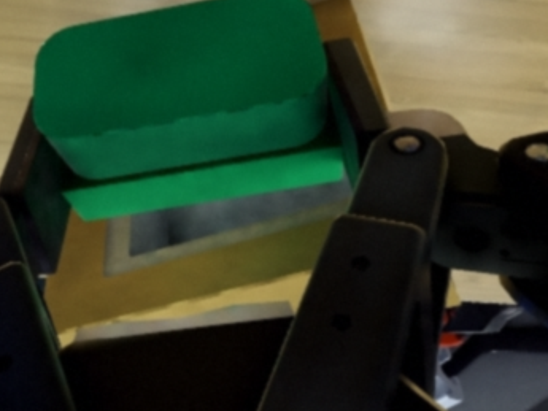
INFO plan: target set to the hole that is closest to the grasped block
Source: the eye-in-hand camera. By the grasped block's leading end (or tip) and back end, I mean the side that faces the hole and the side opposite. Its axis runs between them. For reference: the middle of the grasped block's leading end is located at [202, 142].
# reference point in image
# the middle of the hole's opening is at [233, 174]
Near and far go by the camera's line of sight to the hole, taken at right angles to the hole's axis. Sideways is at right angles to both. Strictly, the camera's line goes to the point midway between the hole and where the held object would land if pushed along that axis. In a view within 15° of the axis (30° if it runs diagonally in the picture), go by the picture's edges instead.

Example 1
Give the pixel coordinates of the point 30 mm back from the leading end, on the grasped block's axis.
[181, 82]
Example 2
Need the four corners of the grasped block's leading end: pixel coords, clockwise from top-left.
[82, 109], [314, 68], [343, 180], [83, 221]
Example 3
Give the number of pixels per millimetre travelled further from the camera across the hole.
2.9
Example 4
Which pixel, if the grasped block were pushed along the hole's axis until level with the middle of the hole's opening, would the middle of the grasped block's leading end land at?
[232, 180]
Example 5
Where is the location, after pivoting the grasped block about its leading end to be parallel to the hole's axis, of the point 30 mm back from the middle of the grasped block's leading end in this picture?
[146, 69]
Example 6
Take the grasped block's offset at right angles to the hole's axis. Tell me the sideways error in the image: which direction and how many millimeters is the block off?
Left, 1.1 mm
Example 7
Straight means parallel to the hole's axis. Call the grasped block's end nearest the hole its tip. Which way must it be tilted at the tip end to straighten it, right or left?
right
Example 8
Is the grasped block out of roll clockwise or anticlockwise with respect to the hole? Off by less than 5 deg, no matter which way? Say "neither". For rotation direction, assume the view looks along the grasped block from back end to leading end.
neither
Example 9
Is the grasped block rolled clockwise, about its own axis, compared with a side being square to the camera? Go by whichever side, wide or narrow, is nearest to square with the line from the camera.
yes
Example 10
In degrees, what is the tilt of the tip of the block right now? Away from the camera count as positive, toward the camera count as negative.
+18°
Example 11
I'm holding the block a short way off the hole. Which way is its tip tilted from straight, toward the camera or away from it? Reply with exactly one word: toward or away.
away
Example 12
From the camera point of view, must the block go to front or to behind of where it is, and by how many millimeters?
To behind, 1.5 mm
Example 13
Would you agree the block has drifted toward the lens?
Yes
